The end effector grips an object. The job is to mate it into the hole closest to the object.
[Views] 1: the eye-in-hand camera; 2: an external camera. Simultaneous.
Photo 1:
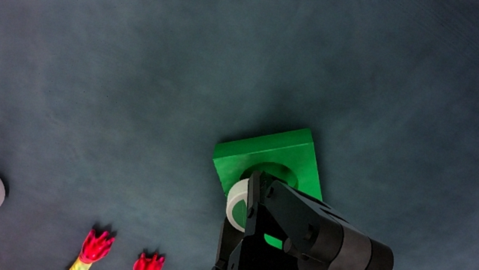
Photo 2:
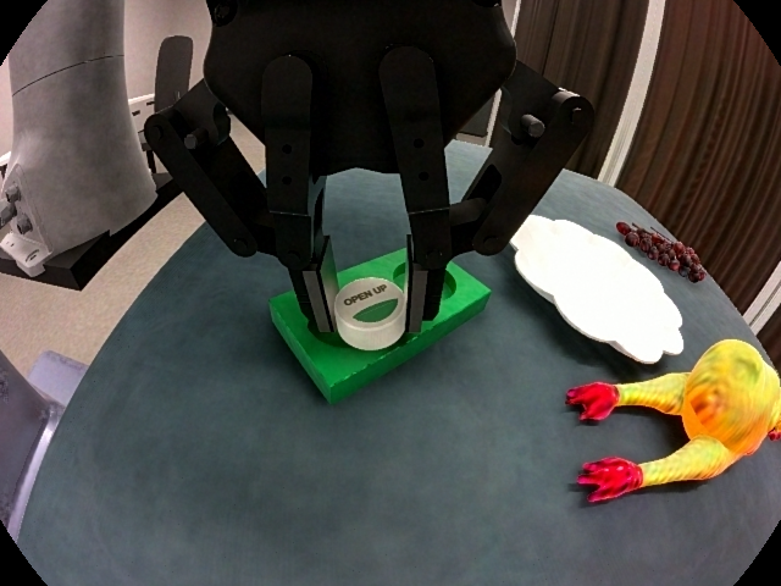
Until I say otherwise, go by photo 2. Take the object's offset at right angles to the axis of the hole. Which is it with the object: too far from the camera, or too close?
Too close to the camera, 4.5 mm.

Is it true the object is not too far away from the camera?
Yes

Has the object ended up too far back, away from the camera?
No

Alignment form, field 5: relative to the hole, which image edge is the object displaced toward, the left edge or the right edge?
Right edge

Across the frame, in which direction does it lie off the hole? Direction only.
right

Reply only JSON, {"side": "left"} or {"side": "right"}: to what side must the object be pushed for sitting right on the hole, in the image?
{"side": "left"}

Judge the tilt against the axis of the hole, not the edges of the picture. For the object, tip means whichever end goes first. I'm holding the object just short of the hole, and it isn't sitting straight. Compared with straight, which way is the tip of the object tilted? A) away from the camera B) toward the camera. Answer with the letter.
A

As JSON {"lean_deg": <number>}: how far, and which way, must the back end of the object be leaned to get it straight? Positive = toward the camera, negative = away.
{"lean_deg": -4}

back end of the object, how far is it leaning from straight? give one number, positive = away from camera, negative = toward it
-4°

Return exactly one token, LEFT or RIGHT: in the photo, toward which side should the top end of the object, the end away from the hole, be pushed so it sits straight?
RIGHT

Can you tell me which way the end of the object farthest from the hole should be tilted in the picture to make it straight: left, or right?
Right
